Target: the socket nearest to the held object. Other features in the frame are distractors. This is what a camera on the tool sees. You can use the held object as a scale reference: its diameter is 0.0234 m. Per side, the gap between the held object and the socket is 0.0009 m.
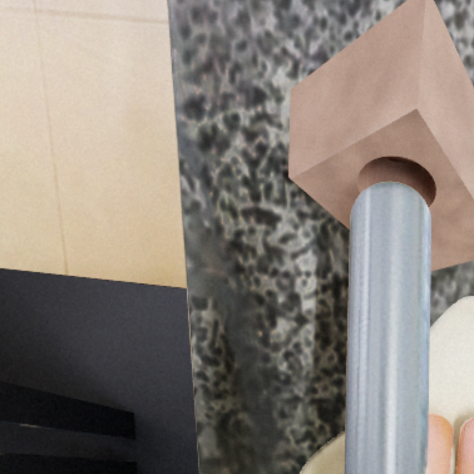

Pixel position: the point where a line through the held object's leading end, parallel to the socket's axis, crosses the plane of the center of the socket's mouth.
(396, 148)
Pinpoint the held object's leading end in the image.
(390, 221)
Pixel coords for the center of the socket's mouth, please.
(396, 189)
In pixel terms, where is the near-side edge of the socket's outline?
(399, 156)
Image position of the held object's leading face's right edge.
(431, 225)
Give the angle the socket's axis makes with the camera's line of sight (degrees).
58°
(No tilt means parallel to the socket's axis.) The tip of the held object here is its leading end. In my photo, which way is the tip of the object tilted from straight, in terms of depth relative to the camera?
Away from the camera
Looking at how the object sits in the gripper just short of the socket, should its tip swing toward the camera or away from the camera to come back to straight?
Its tip should swing 14° toward the camera.
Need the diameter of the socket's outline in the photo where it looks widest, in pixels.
80 px
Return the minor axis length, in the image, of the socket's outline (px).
59 px
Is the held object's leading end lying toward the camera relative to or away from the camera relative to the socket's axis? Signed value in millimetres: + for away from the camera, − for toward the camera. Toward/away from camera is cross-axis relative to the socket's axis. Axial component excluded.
-15.2
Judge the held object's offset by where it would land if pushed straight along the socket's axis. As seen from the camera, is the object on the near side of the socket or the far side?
near
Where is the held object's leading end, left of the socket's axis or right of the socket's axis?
left
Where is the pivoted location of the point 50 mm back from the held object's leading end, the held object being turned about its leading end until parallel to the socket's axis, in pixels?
(377, 404)
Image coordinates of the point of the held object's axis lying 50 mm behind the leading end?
(387, 391)
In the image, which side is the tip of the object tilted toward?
Left
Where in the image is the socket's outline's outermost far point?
(394, 216)
